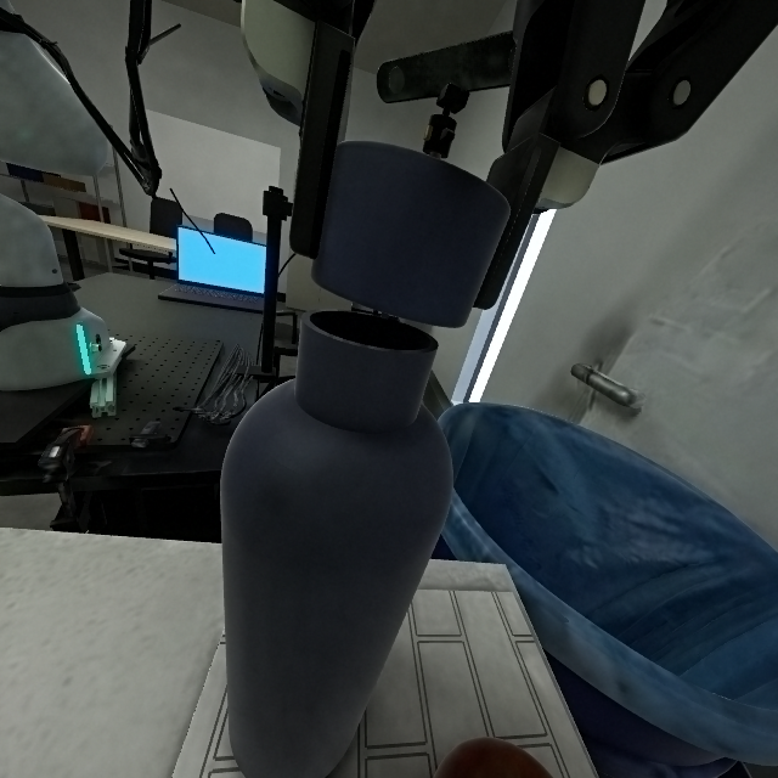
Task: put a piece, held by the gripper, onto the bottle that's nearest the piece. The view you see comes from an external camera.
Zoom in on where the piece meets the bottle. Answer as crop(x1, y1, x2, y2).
crop(210, 140, 510, 440)
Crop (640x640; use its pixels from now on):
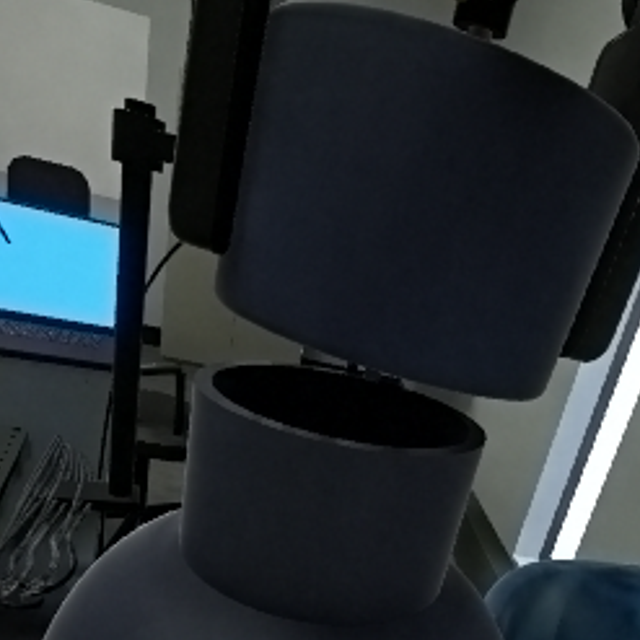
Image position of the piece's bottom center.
[381, 344]
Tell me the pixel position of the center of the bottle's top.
[344, 400]
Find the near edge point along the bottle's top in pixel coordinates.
[332, 443]
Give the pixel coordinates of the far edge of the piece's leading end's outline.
[383, 325]
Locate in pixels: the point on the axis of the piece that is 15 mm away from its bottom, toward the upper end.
[418, 216]
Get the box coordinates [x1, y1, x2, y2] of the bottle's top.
[194, 360, 486, 455]
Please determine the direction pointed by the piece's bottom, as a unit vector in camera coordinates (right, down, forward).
[-0.28, 0.87, 0.40]
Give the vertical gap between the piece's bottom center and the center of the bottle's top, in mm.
7.1
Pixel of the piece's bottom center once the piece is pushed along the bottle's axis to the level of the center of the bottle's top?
[370, 398]
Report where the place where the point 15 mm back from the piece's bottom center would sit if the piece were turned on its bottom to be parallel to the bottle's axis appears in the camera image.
[410, 214]
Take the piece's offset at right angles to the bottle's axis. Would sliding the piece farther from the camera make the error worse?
Yes
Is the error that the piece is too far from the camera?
Yes
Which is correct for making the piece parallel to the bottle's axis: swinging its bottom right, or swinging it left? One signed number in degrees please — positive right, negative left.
4
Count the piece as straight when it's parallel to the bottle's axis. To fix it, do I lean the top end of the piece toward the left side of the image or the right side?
Left side
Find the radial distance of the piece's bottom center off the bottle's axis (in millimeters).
5.3
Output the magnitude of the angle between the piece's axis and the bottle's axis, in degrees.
4
